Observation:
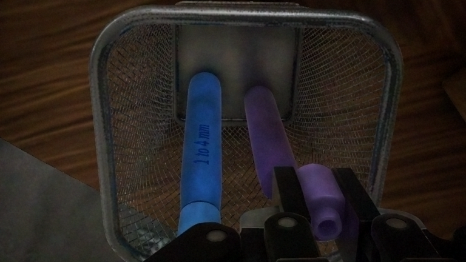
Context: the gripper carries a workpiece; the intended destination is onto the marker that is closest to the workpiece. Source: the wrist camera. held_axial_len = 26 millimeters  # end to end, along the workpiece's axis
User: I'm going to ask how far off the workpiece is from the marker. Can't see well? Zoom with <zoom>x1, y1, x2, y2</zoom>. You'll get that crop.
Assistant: <zoom>220, 72, 410, 262</zoom>
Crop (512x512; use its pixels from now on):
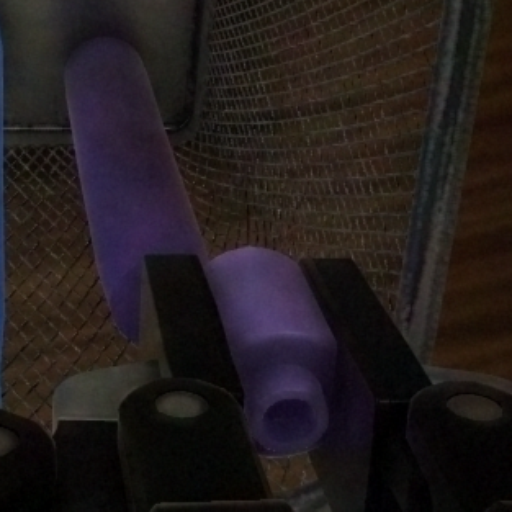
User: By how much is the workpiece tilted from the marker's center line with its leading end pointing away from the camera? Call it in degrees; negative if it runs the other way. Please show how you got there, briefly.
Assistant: Leading end at (247, 297)
20 mm back along its center line: (277, 390)
If it were straight, that would be at (278, 388)
The difference has a component of 1.7 px away from the camera
At about 7.11 px/mm, that's 1.7 / 7.11 = 0.2 mm
Its back end leans asin(0.2 / 20) = 1° that way, so its leading end points towards the camera
Final answer: -1
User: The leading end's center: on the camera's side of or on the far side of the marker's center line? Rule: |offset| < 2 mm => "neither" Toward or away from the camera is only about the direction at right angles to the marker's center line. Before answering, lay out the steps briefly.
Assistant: Leading end at (247, 297), marker at (163, 304)
Gap along the axis ≈ 18.1 mm
Pushed straight on, it lands at (225, 230)
Its miss has a component of 55.3 px towards the camera
Scale that way ≈ 6.03 px/mm
Offset = 55.3 / 6.03 = 9.2 mm
Final answer: camera's side
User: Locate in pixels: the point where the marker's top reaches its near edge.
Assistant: (150, 258)
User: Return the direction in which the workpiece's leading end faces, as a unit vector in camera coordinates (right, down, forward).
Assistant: [-0.02, -0.44, 0.90]
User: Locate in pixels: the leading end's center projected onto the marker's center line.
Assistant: (180, 376)
